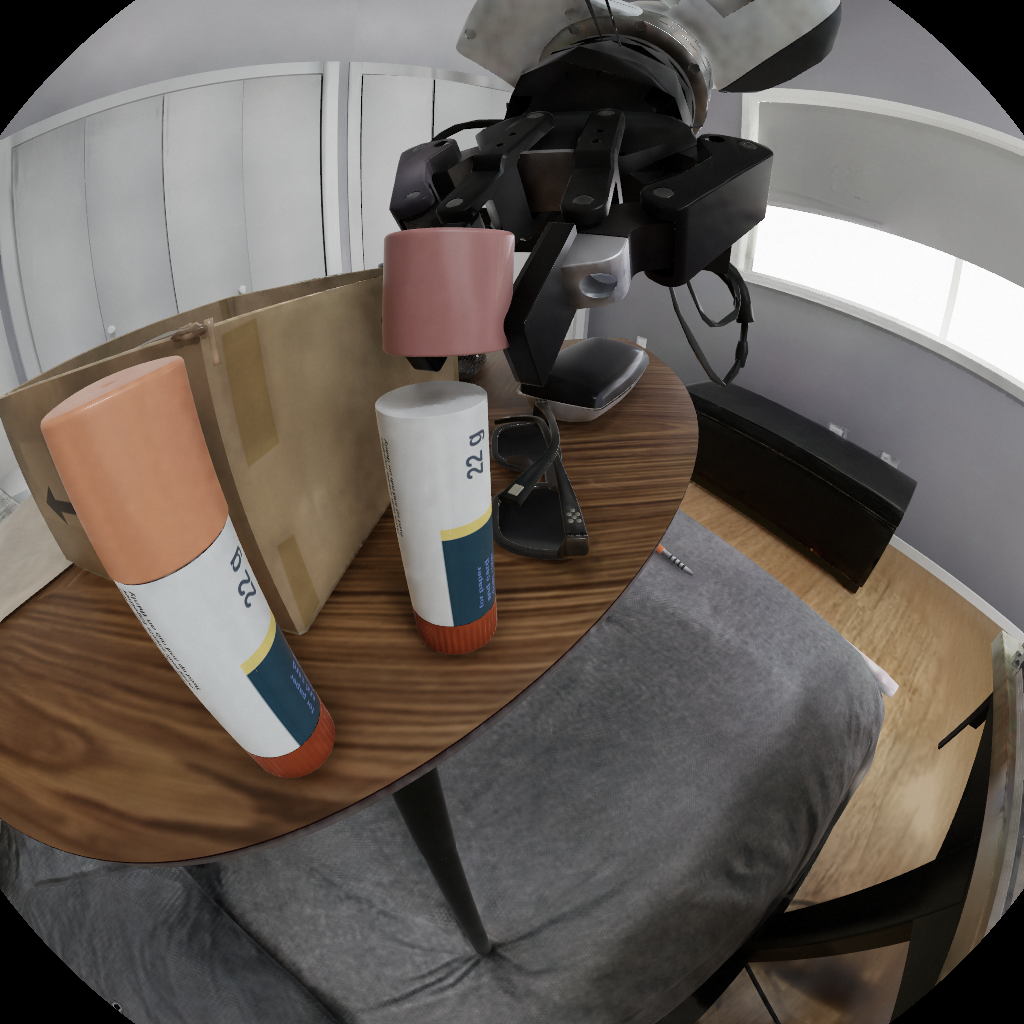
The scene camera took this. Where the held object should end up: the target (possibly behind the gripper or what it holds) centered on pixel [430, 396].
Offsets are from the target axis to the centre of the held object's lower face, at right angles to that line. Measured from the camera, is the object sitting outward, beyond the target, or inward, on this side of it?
Inward
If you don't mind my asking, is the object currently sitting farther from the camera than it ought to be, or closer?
closer
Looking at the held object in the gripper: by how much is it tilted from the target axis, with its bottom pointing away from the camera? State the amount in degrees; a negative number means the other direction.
-3
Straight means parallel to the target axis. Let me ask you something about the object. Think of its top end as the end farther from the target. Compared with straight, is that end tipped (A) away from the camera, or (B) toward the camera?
A
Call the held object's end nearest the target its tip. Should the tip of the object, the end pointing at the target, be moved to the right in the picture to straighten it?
Yes
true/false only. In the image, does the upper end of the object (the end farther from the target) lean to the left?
false
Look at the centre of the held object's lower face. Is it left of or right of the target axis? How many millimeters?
Right, 4.6 mm
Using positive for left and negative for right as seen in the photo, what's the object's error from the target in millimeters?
-4.6 mm
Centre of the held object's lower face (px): (447, 345)
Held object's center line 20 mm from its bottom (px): (445, 254)
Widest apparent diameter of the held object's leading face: 128 px
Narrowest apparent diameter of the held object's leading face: 20 px
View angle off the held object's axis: 81 degrees
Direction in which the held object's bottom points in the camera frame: [-0.01, 0.86, 0.51]
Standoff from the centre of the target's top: 13.3 mm
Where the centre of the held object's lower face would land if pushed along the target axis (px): (451, 402)
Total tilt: 3 degrees
